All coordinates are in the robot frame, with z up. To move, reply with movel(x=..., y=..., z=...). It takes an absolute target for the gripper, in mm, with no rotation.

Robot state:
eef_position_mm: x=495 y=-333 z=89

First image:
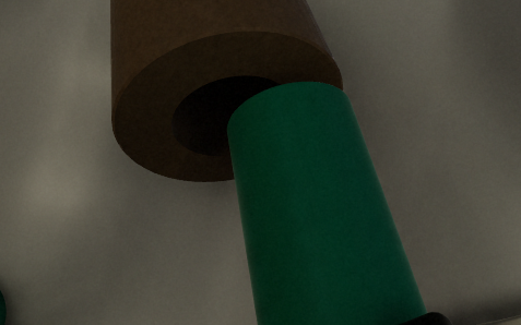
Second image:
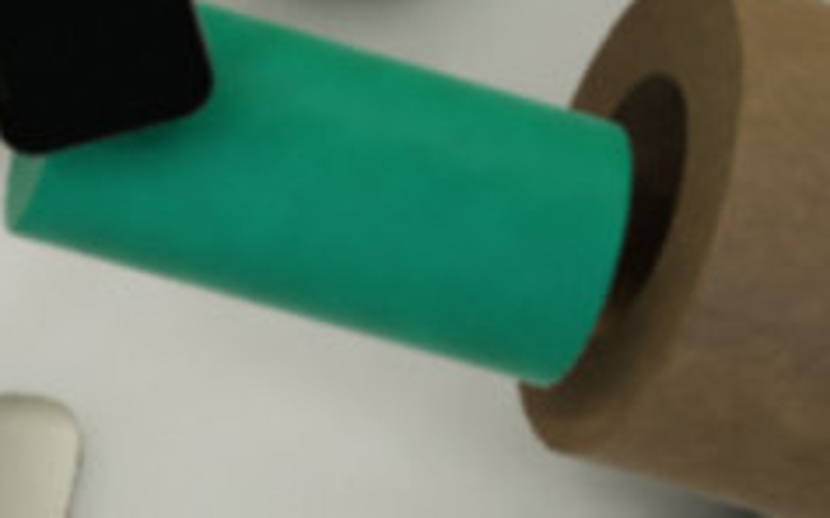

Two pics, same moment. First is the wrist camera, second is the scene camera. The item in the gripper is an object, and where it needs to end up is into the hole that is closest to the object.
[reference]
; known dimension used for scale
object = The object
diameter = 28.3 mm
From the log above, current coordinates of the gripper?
x=495 y=-333 z=89
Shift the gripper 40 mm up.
movel(x=495, y=-333, z=129)
